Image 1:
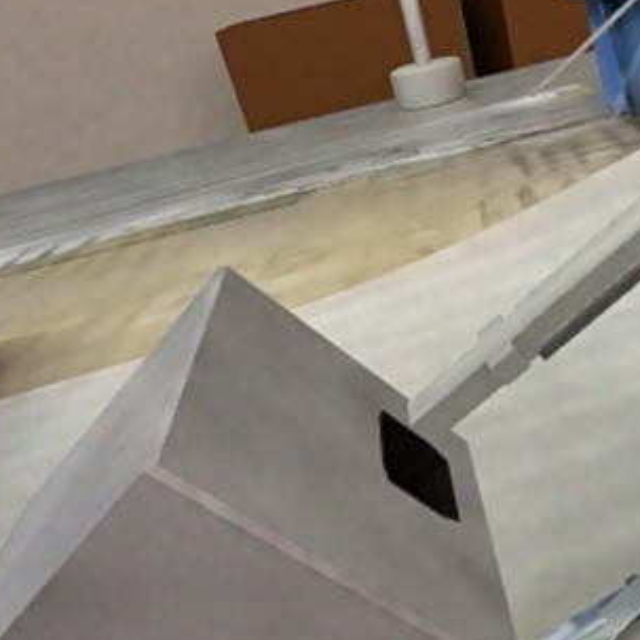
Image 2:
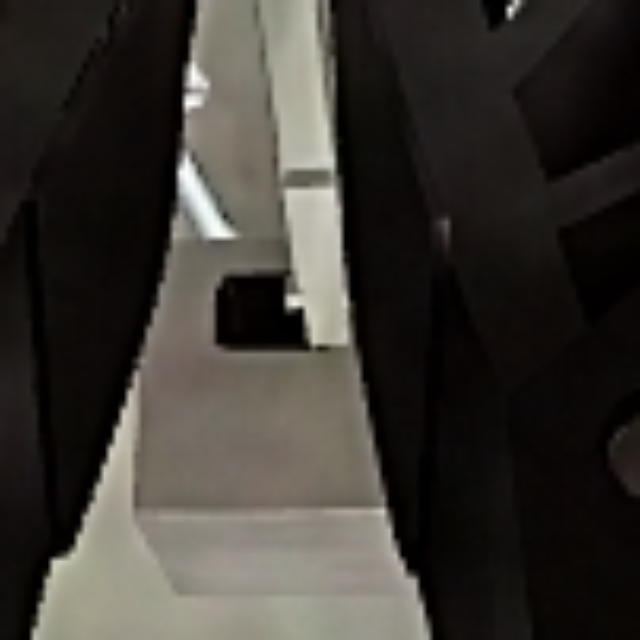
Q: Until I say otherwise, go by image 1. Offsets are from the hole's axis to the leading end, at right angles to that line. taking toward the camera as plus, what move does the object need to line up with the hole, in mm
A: -7 mm
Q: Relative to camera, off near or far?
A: Near
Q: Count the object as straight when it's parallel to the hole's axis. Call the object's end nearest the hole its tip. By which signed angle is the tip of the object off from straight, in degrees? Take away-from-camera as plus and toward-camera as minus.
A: -2.5°
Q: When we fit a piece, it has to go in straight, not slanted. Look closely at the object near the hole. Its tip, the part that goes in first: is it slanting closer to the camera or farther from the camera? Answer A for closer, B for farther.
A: A
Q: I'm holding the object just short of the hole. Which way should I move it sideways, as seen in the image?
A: Right.
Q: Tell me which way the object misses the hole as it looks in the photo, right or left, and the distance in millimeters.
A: Left, 3 millimeters
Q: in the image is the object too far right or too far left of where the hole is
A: too far left
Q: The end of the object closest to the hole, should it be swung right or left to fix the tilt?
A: It should be swung right.
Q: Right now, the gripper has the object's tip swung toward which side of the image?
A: Left
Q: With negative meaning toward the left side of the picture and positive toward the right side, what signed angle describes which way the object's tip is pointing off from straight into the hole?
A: -5.3°
